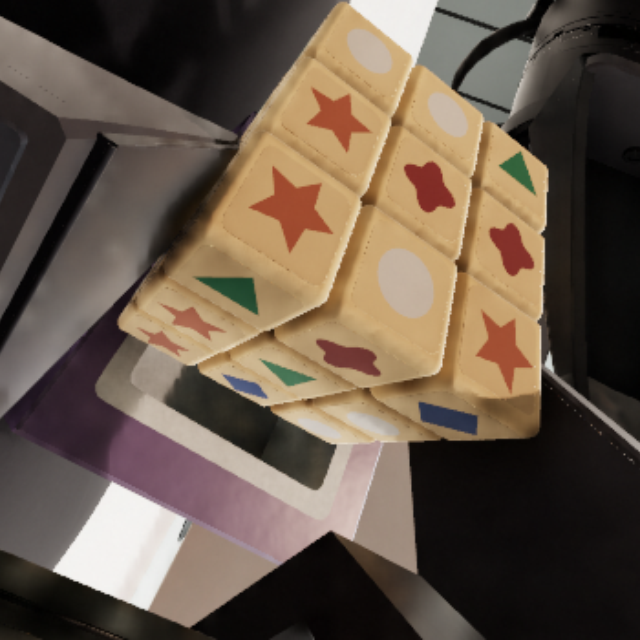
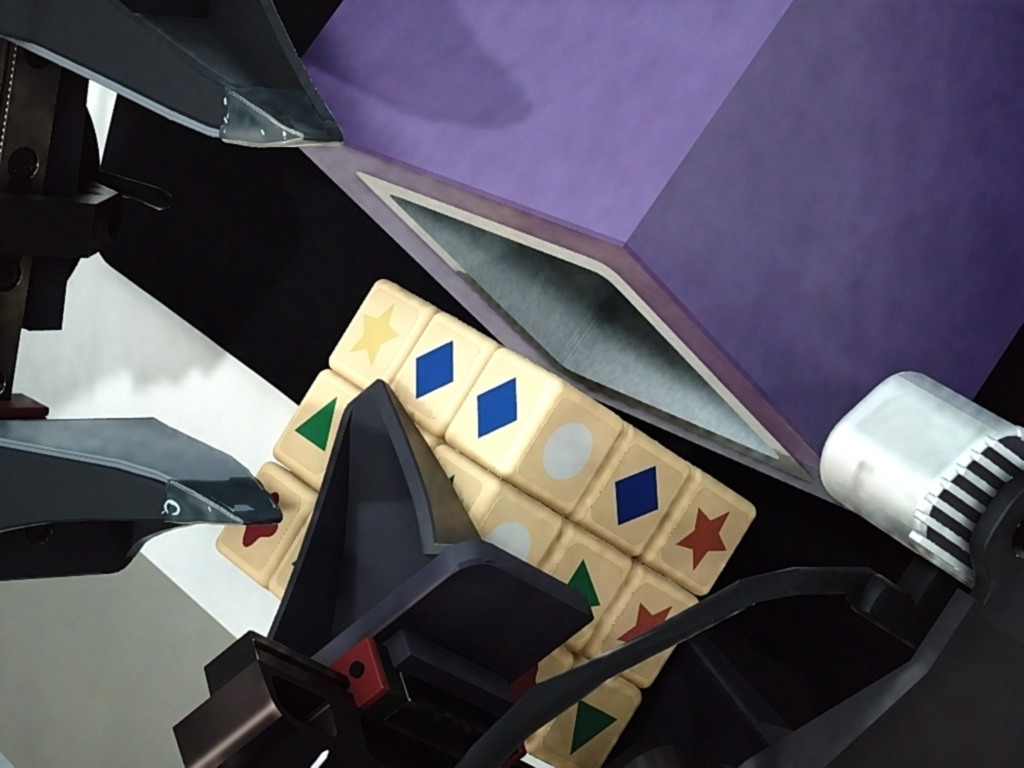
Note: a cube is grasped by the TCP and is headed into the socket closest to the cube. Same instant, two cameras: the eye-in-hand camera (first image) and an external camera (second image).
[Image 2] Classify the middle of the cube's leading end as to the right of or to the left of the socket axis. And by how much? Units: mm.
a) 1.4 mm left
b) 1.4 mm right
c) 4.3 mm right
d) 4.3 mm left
c

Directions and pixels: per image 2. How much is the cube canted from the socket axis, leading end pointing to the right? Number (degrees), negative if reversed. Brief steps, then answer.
Leading end at [570, 388]
20 mm back along its center line: [511, 484]
If it were straight, that would be at [506, 480]
The difference has a component of 6.2 px to the right
At about 5.65 px/mm, that's 6.2 / 5.65 = 1.1 mm
Its back end leans asin(1.1 / 20) = 3° that way, so its leading end points to the left
Final answer: -3

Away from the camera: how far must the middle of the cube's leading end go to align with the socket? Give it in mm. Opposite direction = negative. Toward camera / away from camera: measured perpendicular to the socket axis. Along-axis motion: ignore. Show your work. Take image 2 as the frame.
Image 2: leading end at [570, 388], socket at [583, 326]
Image 1: leading end at [277, 283], socket at [284, 331]
Let g be the gap along the axis, d the offset away from image 2's camera, and s the offset to the right in image 2
s ≈ 4.3 mm
In image 2 it looks 10.4 mm out along the axis: 0.98 g + 0.2 d = 10.4
In image 1 it looks -12.2 mm across the axis (down is positive): -0.99 d + 0.13 s = -12.2
Solving: g = 8.0 mm, d = 12.9 mm
Final answer: -12.9

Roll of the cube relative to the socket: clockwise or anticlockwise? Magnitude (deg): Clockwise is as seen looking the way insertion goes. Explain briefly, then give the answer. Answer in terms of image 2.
Across its leading end, its midline runs from [465, 321] to [666, 450]
Matched to the socket, that would run from [468, 323] to [663, 448]
So it's rolled about 2° anticlockwise
Final answer: 2° anticlockwise

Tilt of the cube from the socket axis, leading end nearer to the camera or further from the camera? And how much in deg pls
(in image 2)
9° nearer
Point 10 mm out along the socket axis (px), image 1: [305, 330]
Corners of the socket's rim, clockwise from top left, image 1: [254, 185], [389, 299], [318, 495], [124, 380]
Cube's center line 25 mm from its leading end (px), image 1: [326, 252]
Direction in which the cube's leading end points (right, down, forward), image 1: [-0.50, 0.41, 0.76]
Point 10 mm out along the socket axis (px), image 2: [550, 372]
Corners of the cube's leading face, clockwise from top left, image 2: [378, 271], [562, 376], [764, 506], [576, 398]
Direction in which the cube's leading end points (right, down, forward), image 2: [0.52, -0.85, 0.01]
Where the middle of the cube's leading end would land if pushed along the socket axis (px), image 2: [595, 352]
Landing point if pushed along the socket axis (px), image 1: [262, 287]

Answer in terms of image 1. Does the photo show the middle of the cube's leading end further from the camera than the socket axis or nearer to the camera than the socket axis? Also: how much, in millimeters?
4.8 mm nearer
